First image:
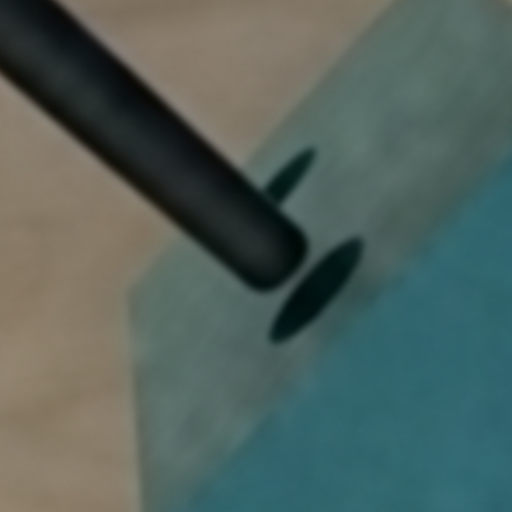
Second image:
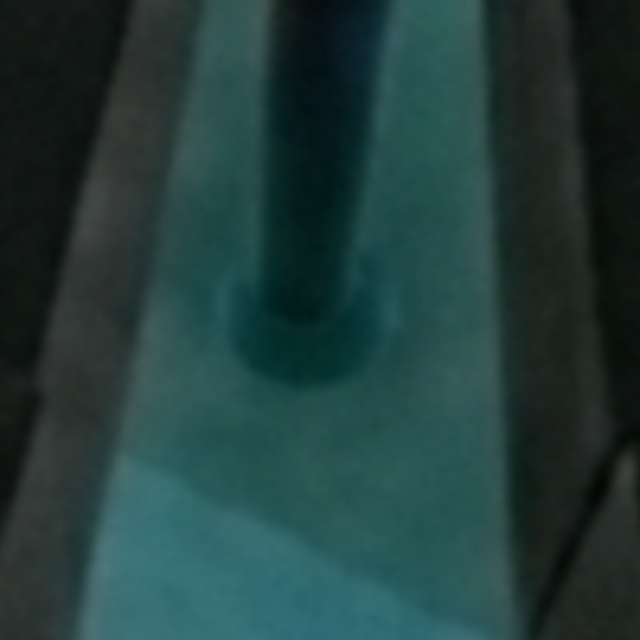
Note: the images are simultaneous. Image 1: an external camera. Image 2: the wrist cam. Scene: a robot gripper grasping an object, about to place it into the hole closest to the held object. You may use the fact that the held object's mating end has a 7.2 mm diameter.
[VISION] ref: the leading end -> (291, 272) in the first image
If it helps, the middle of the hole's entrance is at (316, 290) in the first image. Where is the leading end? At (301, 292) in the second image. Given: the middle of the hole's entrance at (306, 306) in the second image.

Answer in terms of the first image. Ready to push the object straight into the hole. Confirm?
Yes. It's lined up and straight, so slide it straight in.
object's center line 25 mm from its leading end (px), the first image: (45, 52)
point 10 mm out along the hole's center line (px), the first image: (221, 208)
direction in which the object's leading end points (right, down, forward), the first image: [0.68, 0.62, 0.40]
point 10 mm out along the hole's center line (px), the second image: (312, 232)
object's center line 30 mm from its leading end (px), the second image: (326, 47)
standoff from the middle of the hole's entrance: 2.6 mm
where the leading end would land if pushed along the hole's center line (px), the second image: (300, 310)
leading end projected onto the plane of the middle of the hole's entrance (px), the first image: (314, 293)
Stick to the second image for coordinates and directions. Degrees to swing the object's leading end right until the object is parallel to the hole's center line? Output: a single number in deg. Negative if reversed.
1
